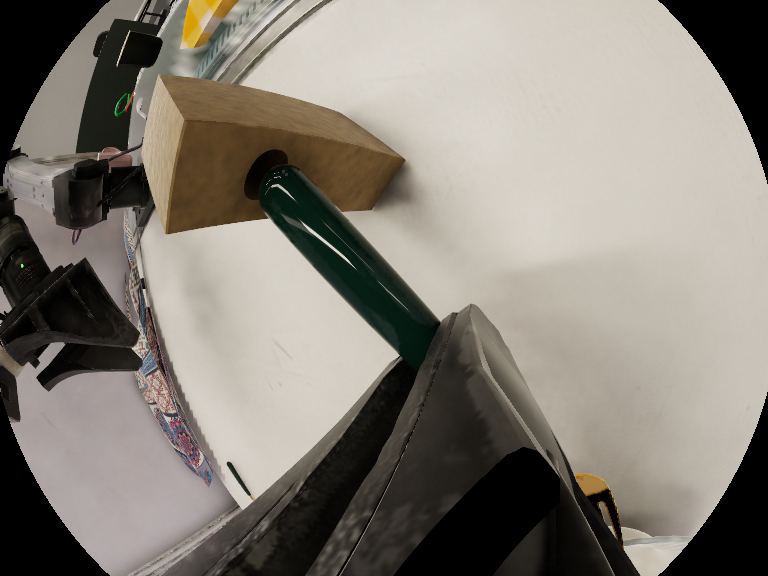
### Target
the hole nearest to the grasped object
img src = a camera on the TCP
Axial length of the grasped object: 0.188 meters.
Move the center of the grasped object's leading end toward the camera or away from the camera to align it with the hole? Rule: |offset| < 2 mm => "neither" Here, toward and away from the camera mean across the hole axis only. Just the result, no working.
neither
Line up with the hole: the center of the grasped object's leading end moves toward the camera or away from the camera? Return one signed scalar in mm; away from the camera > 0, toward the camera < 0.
0.6
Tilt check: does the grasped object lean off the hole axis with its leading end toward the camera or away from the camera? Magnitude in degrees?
11° toward
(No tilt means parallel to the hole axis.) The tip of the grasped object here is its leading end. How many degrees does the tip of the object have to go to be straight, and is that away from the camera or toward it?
11°, away from the camera
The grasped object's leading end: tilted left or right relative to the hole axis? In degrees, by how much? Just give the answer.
1° left
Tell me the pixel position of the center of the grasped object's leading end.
[269, 176]
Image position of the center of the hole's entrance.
[266, 175]
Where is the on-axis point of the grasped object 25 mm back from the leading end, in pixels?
[331, 245]
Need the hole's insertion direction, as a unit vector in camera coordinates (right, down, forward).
[-0.67, -0.72, 0.20]
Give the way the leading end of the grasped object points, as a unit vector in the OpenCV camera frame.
[-0.68, -0.73, 0.01]
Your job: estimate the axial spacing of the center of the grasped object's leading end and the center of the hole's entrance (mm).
1.7
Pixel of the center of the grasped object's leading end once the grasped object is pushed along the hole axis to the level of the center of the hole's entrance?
[266, 173]
